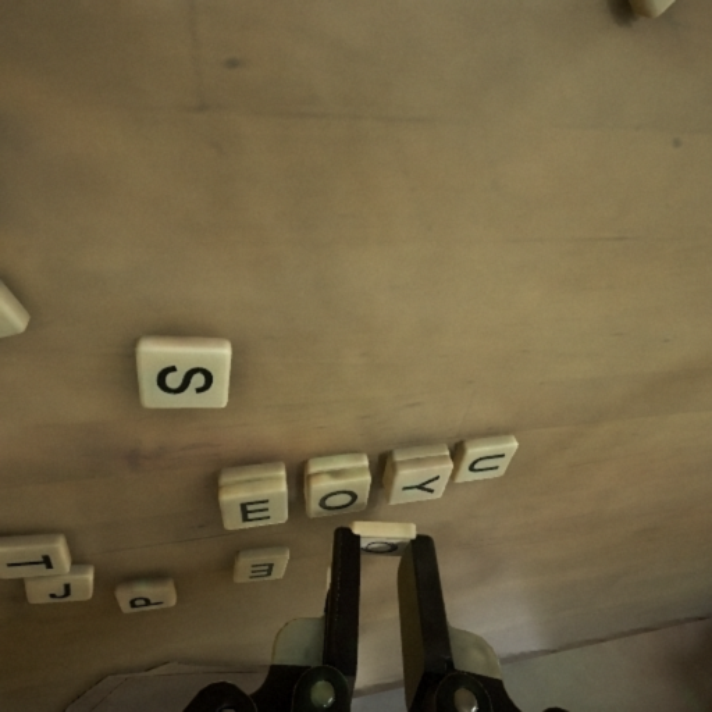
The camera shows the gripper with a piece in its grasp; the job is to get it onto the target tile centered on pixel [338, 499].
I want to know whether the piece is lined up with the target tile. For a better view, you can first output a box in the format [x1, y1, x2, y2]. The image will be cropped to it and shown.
[240, 410, 470, 640]
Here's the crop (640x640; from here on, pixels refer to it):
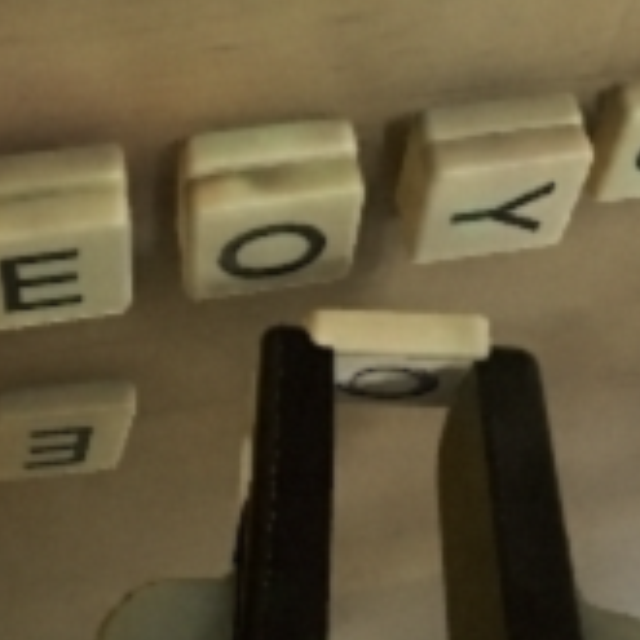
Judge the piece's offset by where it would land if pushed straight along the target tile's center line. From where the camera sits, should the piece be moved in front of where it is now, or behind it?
in front
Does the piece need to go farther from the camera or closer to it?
Closer to the camera, by 8.0 mm.
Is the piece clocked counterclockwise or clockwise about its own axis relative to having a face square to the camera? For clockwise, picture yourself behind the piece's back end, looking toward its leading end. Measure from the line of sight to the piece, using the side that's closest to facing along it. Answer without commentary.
Clockwise
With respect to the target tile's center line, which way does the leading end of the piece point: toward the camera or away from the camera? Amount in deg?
6 degrees toward
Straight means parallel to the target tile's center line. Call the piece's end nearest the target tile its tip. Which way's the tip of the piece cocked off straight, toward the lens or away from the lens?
Toward
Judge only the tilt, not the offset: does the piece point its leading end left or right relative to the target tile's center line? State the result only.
Right
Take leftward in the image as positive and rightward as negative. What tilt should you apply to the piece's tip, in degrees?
13°
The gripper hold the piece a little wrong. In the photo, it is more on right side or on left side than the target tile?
Right side
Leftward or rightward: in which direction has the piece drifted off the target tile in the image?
Rightward
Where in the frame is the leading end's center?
(388, 340)
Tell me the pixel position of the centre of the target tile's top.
(274, 249)
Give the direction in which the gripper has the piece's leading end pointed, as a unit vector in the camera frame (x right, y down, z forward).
[0.02, -0.79, 0.61]
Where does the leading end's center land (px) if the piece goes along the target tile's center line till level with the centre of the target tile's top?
(369, 262)
